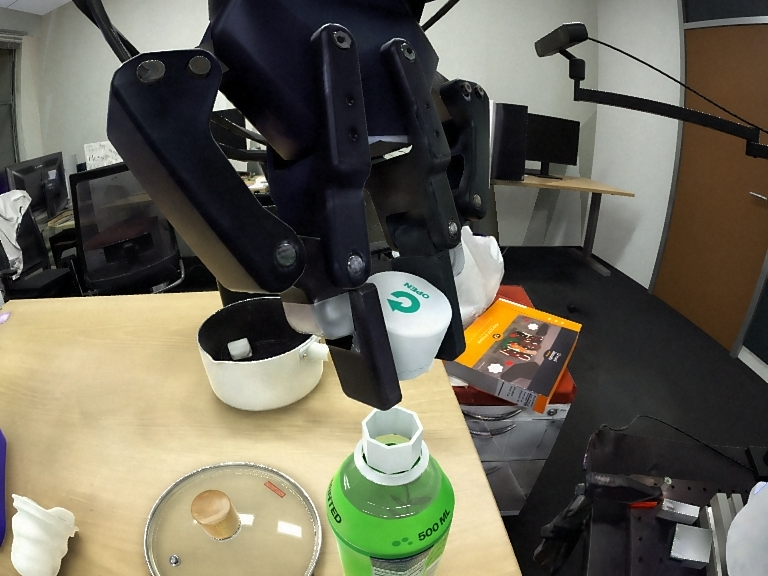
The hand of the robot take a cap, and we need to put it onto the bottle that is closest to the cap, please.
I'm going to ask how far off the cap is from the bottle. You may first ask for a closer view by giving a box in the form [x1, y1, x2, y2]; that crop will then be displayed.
[200, 210, 490, 500]
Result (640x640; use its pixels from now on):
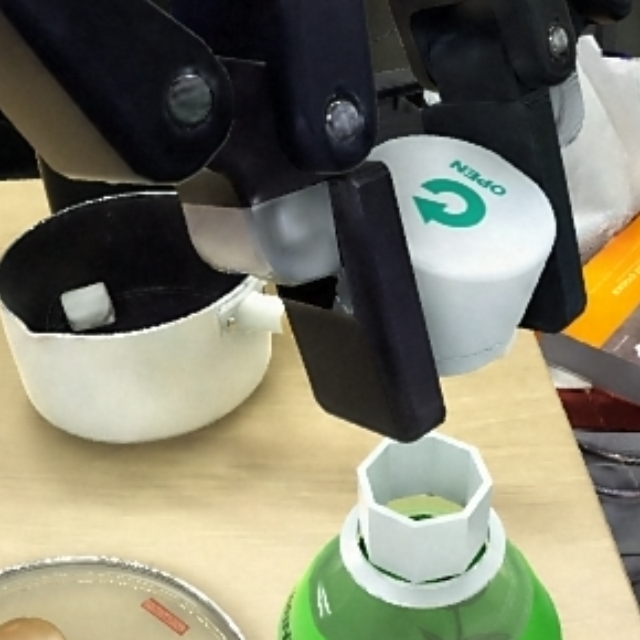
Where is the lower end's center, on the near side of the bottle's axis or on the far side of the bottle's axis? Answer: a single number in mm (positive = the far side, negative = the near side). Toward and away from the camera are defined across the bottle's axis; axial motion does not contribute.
0.1
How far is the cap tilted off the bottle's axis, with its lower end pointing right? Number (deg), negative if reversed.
-12
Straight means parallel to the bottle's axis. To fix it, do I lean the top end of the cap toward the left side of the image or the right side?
Left side
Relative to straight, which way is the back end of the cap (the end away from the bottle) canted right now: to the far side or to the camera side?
Camera side
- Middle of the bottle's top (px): (423, 476)
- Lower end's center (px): (422, 299)
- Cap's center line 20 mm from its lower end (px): (455, 202)
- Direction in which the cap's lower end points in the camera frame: [-0.21, 0.77, 0.60]
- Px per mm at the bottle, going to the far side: 3.9
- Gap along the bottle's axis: 39.1 mm
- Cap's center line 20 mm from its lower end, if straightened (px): (423, 182)
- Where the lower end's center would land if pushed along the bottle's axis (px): (418, 475)
